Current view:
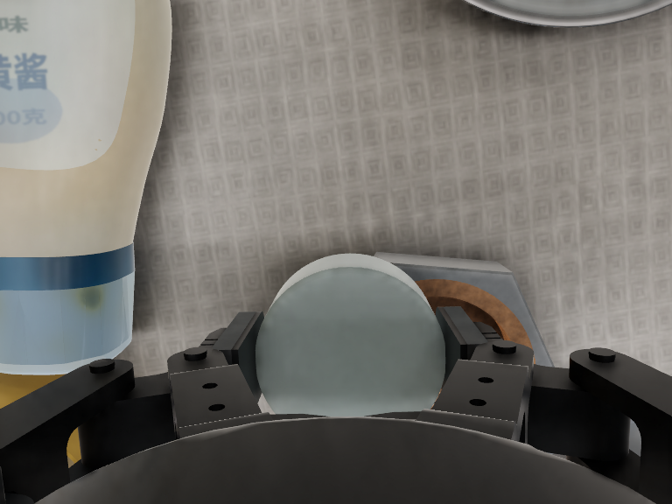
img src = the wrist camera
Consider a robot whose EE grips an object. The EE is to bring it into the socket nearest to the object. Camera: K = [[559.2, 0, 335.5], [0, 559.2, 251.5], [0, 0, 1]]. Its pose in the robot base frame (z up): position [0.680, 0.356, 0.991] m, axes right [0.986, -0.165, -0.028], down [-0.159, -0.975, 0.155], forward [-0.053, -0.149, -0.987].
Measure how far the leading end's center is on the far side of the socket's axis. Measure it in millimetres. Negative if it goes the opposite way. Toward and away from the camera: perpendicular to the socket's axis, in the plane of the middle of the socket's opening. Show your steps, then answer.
Leading end at [350, 336], socket at [434, 377]
Gap along the axis ≈ 4.4 mm
Pushed straight in, it lands at [350, 331]
Its miss has a component of 61.7 px toward the camera
Scale that way ≈ 3.04 px/mm
Offset = 61.7 / 3.04 = 20.3 mm
=> -20.3

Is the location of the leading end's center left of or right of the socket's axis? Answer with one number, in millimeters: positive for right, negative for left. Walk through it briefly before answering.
Leading end at [350, 336], socket at [434, 377]
Gap along the axis ≈ 4.4 mm
Pushed straight in, it lands at [350, 331]
Its miss has a component of 72.5 px left
Scale that way ≈ 3.18 px/mm
Offset = 72.5 / 3.18 = 22.8 mm
=> -22.8

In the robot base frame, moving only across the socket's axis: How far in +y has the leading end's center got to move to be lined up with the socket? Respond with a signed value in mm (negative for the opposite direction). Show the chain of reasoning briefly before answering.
Move right ≈ 22.8 mm, along [1.00, 0.05, 0.00]
Move away from the camera ≈ 20.3 mm, along [0.05, -1.00, 0.00]
y: 22.8 × 0.05 + 20.3 × -1.0 = -19.2 mm
=> -19.2

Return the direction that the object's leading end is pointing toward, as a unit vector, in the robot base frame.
[0.00, 0.01, -1.00]

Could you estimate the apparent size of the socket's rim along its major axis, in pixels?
168 px

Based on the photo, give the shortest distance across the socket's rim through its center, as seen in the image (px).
158 px

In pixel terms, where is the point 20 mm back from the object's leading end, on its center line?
[350, 359]

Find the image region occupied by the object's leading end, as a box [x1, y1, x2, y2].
[267, 253, 434, 414]

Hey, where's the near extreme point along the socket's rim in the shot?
[418, 298]

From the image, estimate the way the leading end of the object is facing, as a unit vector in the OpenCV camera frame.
[0.03, -0.17, 0.99]

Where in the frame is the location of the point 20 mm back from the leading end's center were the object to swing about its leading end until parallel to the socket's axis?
[350, 358]
